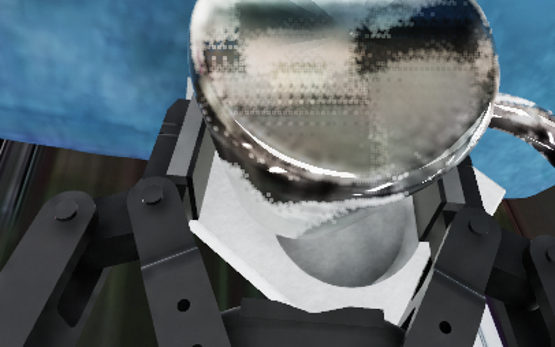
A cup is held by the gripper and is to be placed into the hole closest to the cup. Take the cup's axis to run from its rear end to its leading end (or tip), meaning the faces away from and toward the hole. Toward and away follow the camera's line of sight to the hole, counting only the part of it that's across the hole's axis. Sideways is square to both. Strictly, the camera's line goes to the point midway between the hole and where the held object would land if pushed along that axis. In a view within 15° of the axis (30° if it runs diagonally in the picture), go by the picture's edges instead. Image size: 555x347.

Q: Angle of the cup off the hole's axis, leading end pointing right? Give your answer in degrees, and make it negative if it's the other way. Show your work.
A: Leading end at (303, 163)
50 mm back along its center line: (322, 108)
If it were straight, that would be at (323, 108)
The difference has a component of 1.1 px left
At about 3.43 px/mm, that's 1.1 / 3.43 = 0.3 mm
Its rear end leans asin(0.3 / 50) = 0° that way
So: 0
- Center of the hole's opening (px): (348, 200)
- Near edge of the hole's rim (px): (308, 274)
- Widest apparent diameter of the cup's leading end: 148 px
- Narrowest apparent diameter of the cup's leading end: 141 px
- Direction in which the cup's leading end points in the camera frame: [-0.13, 0.44, 0.89]
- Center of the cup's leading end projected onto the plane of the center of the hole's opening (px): (299, 176)
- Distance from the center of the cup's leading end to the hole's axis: 23.1 mm
